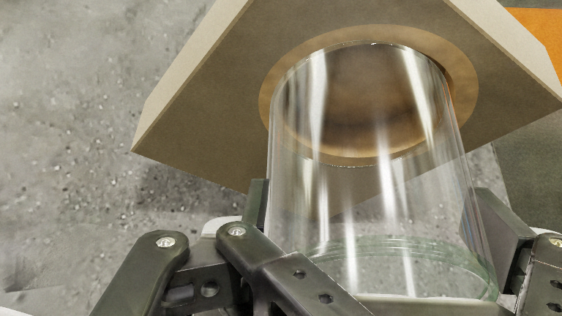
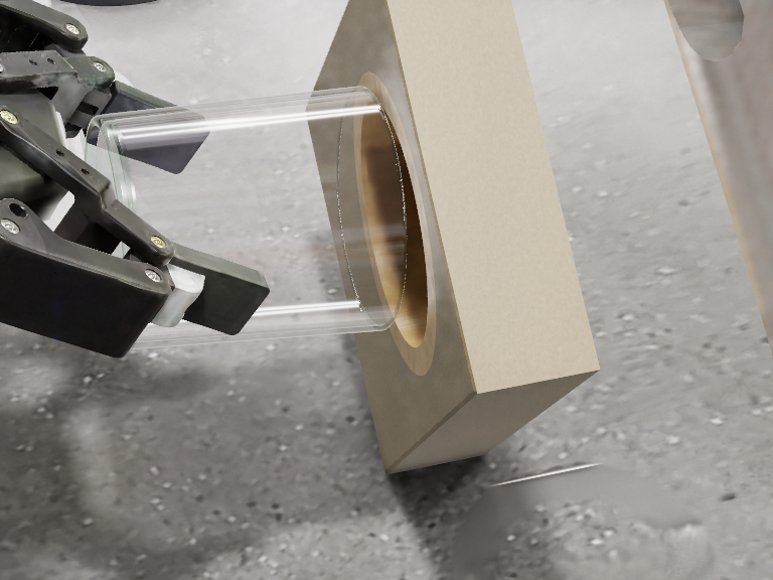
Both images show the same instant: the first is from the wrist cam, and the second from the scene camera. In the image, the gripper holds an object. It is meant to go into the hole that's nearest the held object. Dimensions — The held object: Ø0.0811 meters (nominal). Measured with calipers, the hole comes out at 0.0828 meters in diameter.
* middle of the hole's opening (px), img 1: (364, 110)
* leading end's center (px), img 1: (356, 112)
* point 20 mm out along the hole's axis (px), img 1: (366, 144)
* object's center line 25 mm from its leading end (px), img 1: (360, 153)
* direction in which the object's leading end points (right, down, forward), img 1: [0.05, -0.77, 0.63]
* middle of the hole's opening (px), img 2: (392, 224)
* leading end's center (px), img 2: (373, 208)
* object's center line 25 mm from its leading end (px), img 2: (300, 215)
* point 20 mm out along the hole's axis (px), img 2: (334, 235)
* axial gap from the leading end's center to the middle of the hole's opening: 6 mm
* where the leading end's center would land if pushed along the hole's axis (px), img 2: (389, 205)
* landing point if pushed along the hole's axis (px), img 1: (356, 103)
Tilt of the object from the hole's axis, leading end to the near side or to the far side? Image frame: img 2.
far side
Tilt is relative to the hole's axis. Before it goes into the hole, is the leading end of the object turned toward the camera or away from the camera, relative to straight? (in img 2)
away
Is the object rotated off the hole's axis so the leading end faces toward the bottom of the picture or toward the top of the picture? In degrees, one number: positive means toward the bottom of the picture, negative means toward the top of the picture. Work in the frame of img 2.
4
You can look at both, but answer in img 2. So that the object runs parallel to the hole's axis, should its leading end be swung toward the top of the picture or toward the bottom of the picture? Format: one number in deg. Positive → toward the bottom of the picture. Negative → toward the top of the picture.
-4
